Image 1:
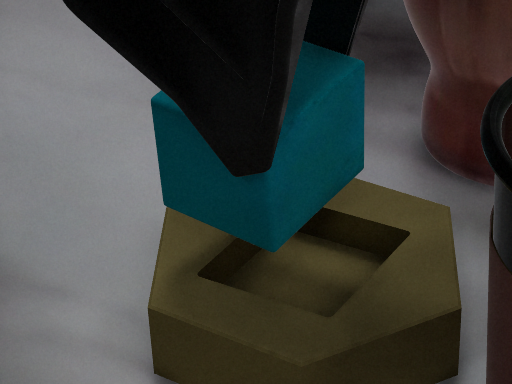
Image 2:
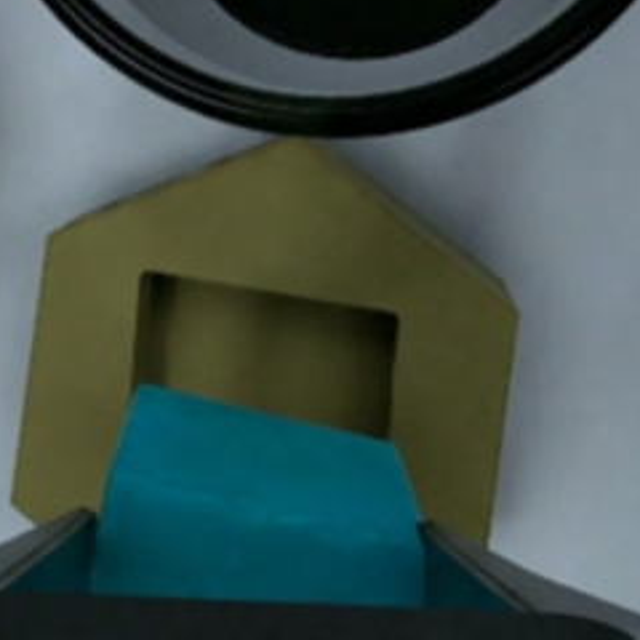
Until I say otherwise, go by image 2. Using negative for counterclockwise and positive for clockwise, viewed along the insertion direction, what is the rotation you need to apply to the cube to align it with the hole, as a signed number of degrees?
-6°
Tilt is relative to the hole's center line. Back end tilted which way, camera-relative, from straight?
Toward the camera.
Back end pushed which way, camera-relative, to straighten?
Away from the camera.
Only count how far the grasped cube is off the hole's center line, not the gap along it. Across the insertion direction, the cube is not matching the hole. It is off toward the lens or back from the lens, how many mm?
Back from the lens, 11.7 mm.
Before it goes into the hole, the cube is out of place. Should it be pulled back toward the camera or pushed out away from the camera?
Pulled back
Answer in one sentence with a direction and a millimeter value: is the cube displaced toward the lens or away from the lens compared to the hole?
It is displaced 11.7 mm away from the lens.
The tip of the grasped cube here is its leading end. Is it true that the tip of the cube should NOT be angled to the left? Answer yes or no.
yes
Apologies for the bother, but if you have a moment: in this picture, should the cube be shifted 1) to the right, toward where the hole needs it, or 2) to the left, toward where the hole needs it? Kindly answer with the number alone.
2
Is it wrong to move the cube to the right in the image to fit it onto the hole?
Yes
